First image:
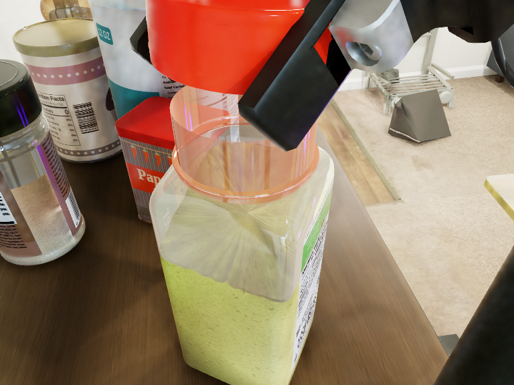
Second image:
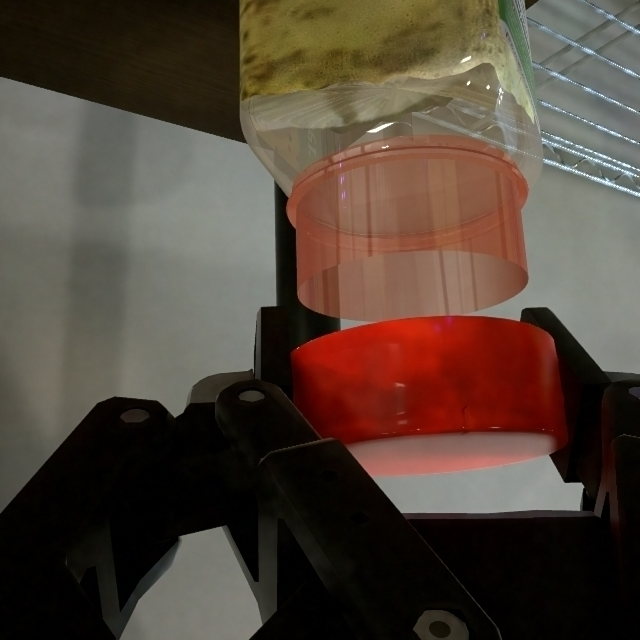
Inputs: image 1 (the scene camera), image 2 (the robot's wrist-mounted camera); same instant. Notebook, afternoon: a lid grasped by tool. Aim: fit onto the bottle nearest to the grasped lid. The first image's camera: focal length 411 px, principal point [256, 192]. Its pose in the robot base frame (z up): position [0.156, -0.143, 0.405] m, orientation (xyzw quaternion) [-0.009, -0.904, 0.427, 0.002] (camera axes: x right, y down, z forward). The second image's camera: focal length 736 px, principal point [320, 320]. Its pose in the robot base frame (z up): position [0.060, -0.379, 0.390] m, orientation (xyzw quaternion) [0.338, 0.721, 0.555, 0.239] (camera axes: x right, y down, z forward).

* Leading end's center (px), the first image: [243, 56]
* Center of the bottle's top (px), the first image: [245, 148]
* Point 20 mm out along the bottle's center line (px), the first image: [244, 97]
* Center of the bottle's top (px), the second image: [405, 211]
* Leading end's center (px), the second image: [415, 360]
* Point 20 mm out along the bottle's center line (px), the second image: [411, 298]
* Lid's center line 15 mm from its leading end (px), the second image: [422, 432]
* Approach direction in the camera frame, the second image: [-0.03, -0.96, 0.27]
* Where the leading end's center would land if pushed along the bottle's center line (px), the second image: [405, 211]
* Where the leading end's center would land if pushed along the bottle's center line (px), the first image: [245, 148]
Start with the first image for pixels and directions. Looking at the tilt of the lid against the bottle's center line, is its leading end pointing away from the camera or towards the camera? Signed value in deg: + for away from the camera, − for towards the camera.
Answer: -1
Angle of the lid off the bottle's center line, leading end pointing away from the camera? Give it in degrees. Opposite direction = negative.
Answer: -1
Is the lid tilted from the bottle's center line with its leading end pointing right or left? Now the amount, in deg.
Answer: 4° left
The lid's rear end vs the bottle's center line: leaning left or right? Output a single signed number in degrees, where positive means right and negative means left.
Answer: 4
